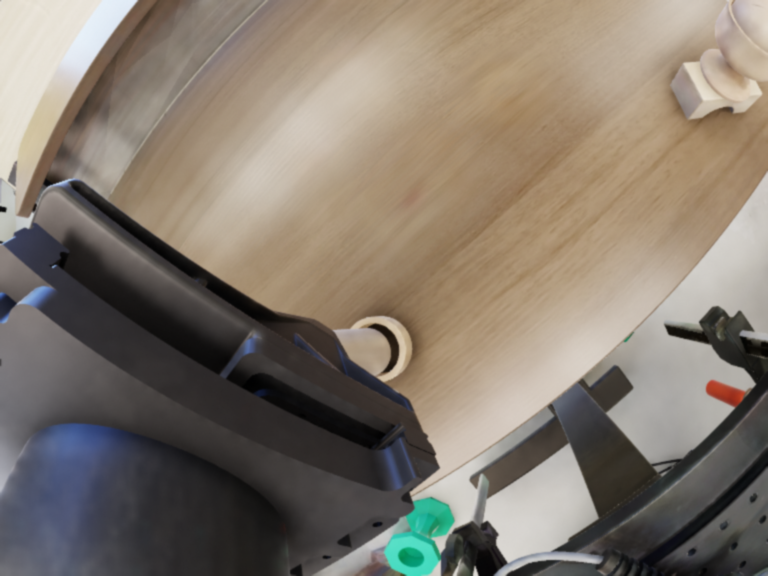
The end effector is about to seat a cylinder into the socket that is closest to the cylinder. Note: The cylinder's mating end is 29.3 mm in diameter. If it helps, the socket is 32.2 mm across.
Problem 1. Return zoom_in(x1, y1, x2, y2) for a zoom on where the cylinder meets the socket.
zoom_in(320, 300, 420, 400)
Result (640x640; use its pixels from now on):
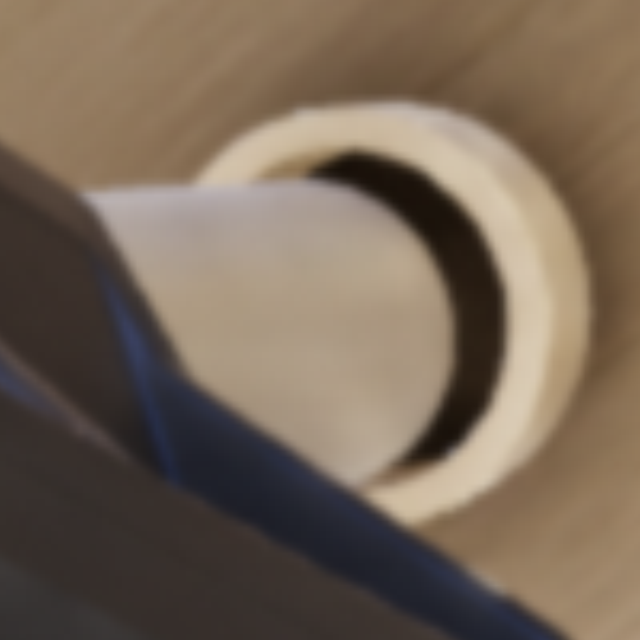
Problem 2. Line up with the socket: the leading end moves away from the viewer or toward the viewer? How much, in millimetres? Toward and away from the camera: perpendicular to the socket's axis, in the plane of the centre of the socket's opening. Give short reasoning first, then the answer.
Leading end at [309, 333], socket at [343, 321]
Gap along the axis ≈ 0.5 mm
Pushed straight in, it lands at [311, 333]
Its miss has a component of 34.3 px away from the viewer
Scale that way ≈ 9.72 px/mm
Offset = 34.3 / 9.72 = 3.5 mm
Answer: 3.5 mm toward
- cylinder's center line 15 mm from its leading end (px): [247, 348]
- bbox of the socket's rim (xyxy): [188, 149, 507, 489]
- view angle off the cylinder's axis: 22°
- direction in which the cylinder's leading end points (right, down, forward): [0.33, 0.08, 0.94]
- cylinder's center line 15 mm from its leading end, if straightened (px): [246, 352]
